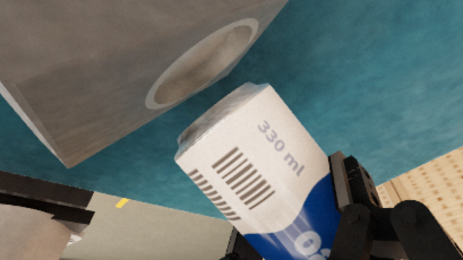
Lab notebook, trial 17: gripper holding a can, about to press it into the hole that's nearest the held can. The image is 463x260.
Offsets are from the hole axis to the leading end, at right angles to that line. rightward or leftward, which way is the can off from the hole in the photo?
leftward
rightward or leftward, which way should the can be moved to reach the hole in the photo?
rightward
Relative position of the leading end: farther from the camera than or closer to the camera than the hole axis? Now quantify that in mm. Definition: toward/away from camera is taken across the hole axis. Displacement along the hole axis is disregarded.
Hard to tell from this view: somewhere between 10.0 mm closer and 1.0 mm farther. A closer look or another angle would help.
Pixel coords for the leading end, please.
(214, 110)
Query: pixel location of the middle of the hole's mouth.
(206, 67)
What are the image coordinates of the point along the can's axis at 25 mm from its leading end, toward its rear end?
(243, 144)
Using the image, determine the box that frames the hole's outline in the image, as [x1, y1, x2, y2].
[154, 25, 251, 104]
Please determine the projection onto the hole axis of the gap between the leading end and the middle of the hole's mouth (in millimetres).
21.9
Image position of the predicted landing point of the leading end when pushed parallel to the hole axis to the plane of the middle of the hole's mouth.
(188, 78)
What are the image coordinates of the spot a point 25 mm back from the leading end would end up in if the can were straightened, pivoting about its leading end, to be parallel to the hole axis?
(243, 144)
